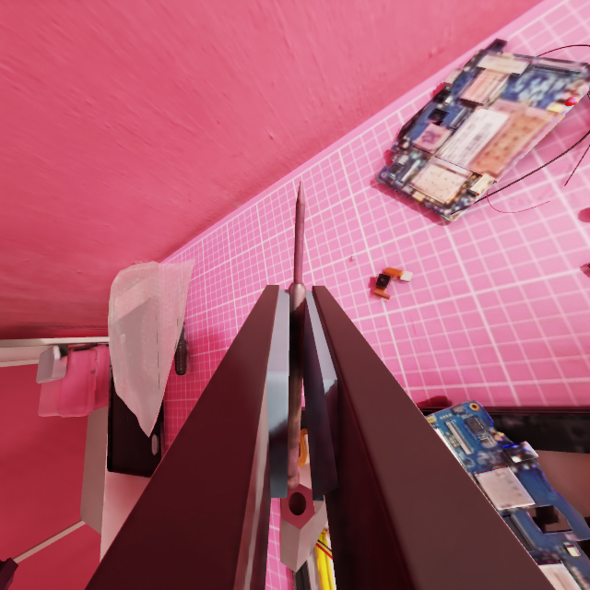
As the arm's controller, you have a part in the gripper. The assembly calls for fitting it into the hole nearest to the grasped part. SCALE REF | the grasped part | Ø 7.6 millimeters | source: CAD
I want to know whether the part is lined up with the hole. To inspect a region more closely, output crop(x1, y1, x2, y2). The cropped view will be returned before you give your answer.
crop(200, 400, 390, 590)
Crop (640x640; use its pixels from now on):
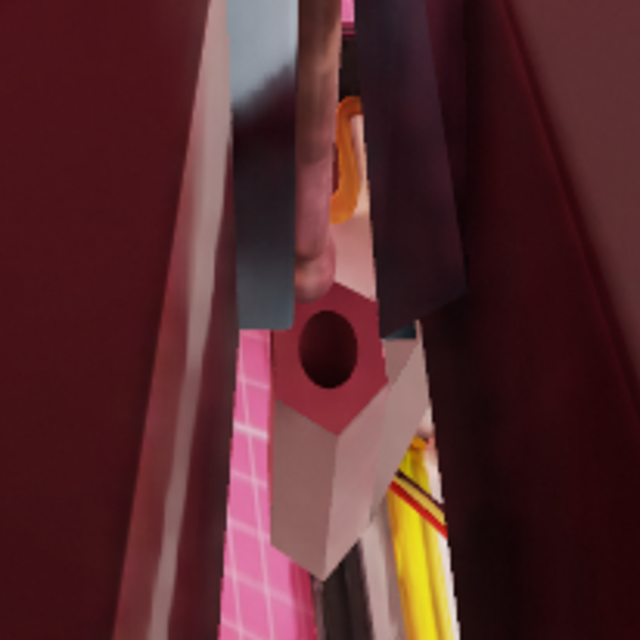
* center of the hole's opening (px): (328, 348)
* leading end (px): (304, 269)
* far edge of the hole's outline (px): (330, 310)
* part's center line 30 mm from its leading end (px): (311, 80)
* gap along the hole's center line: 28.9 mm
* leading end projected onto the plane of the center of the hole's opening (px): (297, 394)
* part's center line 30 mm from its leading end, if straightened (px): (313, 100)
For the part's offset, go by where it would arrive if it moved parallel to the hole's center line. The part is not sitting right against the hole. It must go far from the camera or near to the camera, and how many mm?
Far from the camera, by 5.3 mm.
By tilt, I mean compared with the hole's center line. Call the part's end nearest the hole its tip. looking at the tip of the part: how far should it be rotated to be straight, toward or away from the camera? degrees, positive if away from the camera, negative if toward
+4.2°
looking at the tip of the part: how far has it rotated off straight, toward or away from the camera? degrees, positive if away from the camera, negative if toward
-4.2°
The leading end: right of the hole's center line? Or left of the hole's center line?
left
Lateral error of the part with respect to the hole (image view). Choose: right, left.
Left
